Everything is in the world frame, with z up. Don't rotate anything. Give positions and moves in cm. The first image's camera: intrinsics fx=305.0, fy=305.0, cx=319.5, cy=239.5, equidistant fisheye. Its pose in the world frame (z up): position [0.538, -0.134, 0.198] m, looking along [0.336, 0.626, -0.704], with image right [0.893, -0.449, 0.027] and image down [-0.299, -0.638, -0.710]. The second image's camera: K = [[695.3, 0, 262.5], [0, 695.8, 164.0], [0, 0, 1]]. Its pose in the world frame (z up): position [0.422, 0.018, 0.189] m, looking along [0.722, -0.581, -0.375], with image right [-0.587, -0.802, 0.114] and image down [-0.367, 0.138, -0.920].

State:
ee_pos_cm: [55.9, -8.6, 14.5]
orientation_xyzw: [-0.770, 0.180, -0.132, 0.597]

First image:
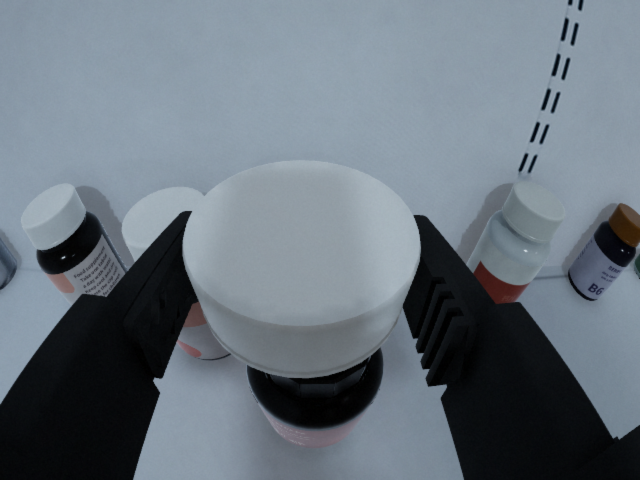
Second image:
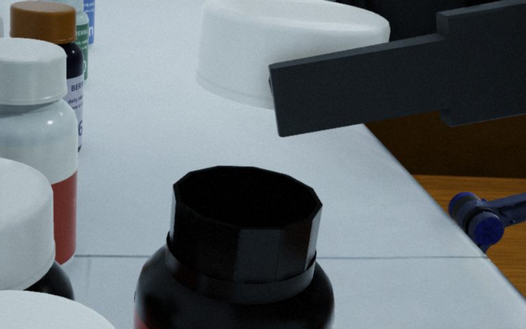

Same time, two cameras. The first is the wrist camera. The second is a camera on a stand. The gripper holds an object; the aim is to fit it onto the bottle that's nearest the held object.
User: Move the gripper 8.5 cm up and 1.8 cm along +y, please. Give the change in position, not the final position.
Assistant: [0.0, 1.8, 8.5]
